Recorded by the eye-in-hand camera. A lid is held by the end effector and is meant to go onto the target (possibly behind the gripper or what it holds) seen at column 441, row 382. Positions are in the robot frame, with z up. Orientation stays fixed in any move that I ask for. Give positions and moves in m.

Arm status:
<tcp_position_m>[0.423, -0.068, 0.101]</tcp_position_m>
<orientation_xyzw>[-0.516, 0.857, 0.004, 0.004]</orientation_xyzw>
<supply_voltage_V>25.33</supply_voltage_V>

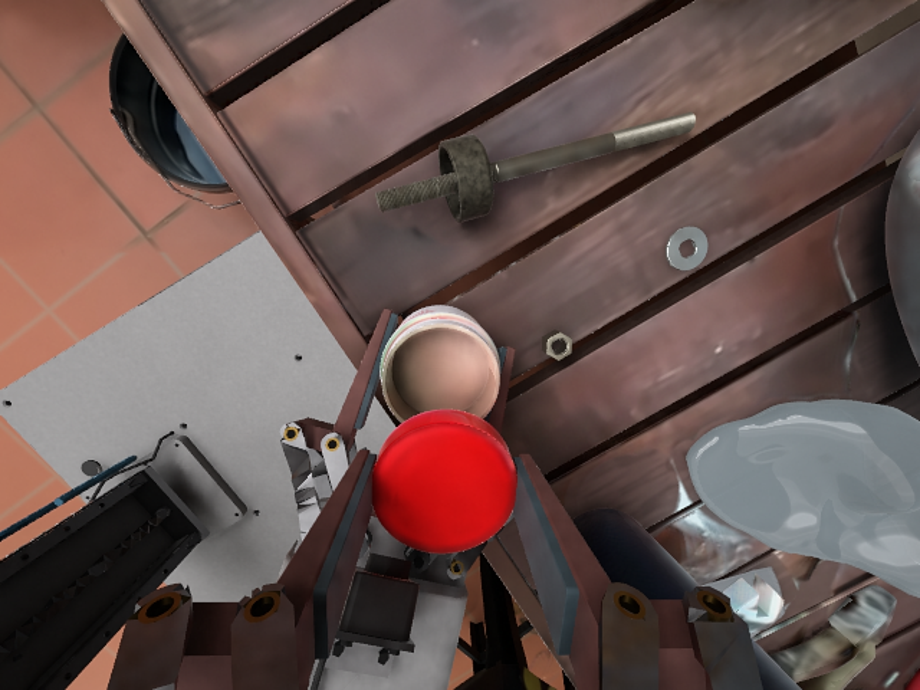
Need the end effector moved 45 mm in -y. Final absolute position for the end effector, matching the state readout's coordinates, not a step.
[0.423, -0.113, 0.101]
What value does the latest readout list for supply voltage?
25.33 V
